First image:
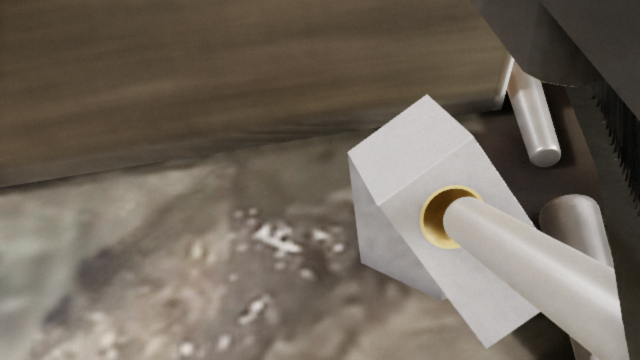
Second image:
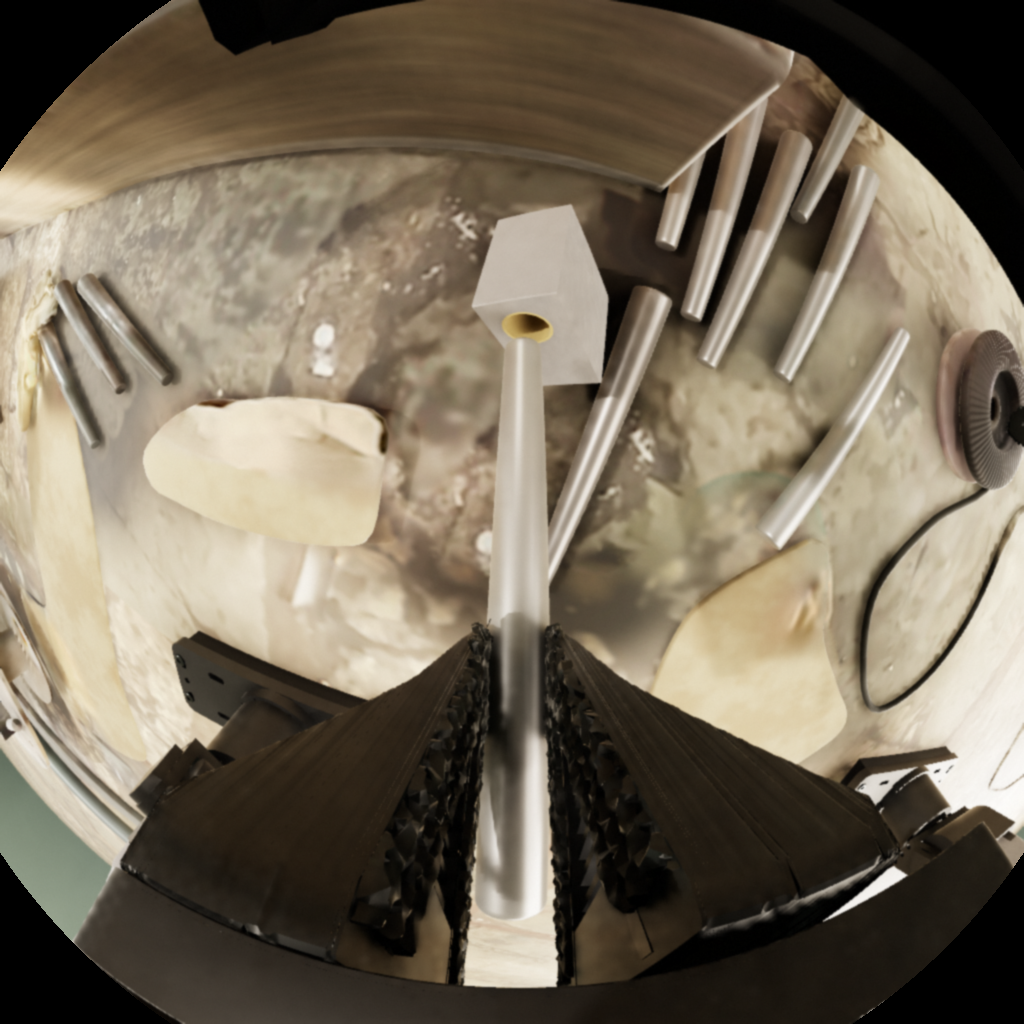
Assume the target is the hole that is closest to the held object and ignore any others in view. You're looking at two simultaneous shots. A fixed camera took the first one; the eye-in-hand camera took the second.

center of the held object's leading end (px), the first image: (463, 218)
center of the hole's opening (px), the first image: (453, 217)
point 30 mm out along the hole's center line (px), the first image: (494, 270)
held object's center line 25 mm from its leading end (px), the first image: (516, 253)
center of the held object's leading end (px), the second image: (523, 346)
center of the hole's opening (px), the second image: (527, 328)
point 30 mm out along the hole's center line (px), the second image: (510, 413)
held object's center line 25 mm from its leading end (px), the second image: (522, 422)
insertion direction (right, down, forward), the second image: [0.17, -0.96, 0.21]
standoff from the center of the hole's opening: 9.5 mm
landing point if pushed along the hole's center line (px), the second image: (528, 321)
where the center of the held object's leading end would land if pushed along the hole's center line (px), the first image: (451, 203)

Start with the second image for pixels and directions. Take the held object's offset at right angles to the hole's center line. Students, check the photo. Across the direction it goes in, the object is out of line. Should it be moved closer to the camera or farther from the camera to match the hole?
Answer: Farther

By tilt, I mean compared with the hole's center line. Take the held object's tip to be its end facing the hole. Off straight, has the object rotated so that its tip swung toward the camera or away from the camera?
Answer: Away from the camera

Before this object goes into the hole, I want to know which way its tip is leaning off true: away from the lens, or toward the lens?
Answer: Away from the lens

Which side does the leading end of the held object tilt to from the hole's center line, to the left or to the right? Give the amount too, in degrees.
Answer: left, 8 degrees

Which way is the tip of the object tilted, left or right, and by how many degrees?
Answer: Left, 8 degrees
